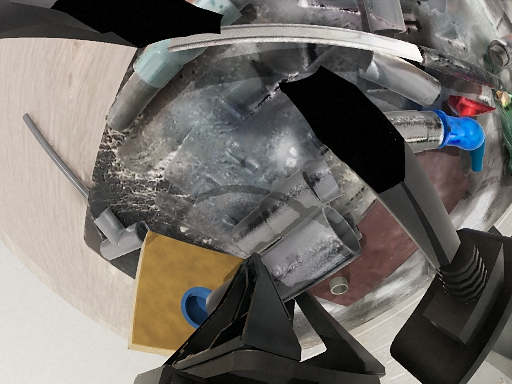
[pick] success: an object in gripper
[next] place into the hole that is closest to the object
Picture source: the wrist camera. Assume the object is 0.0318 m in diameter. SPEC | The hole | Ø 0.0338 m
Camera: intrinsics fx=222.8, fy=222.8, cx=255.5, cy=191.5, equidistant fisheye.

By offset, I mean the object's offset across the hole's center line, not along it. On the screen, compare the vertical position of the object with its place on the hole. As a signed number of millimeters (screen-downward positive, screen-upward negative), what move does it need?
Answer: -10 mm
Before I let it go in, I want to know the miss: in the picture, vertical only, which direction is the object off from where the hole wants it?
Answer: Down
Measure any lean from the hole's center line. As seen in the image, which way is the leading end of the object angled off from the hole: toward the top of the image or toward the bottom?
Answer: top
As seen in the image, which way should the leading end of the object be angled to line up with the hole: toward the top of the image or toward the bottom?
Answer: bottom
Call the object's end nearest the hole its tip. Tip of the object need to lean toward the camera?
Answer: No
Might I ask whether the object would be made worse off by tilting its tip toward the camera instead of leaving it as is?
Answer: Yes
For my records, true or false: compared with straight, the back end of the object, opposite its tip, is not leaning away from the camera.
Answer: False
